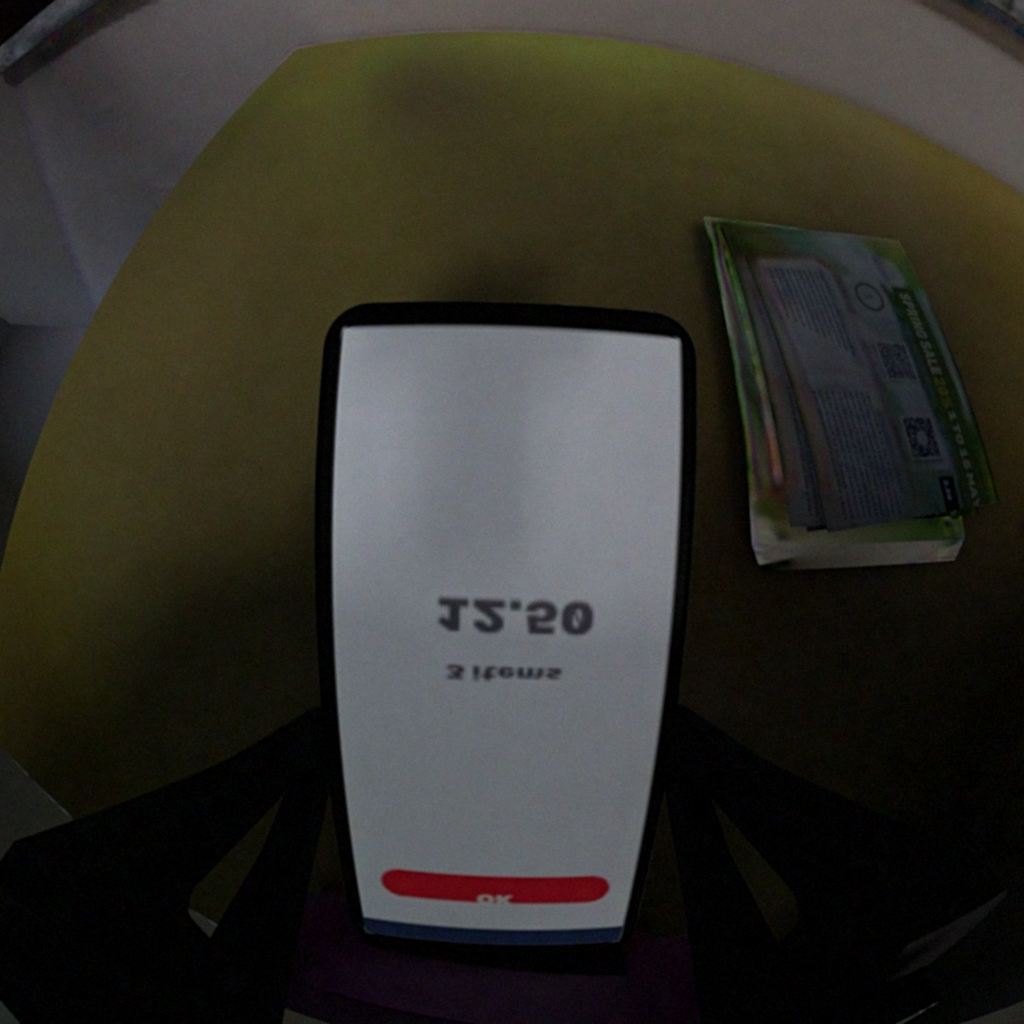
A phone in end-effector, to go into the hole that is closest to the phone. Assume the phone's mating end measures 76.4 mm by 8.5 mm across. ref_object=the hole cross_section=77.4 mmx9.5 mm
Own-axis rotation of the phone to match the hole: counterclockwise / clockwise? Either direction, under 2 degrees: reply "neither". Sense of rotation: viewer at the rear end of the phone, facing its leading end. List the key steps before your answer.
Across its leading end, its midline runs from (371, 934) to (612, 943)
Matched to the hole, that would run from (374, 926) to (614, 952)
So it's rolled about 6° counterclockwise
=> clockwise

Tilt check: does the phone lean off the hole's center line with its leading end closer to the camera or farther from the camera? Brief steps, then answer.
If it were straight, the phone would be seen about 29° from end-on
It's seen about 39° from end-on
Its rear end leans 39 - 29 = 10° farther from the camera, so its leading end points closer to the camera
=> closer
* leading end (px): (491, 946)
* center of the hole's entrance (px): (492, 954)
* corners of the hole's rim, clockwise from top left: (365, 917), (629, 948), (630, 974), (355, 941)
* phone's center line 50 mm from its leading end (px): (495, 813)
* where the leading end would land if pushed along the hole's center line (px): (491, 953)
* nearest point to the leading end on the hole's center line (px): (492, 946)
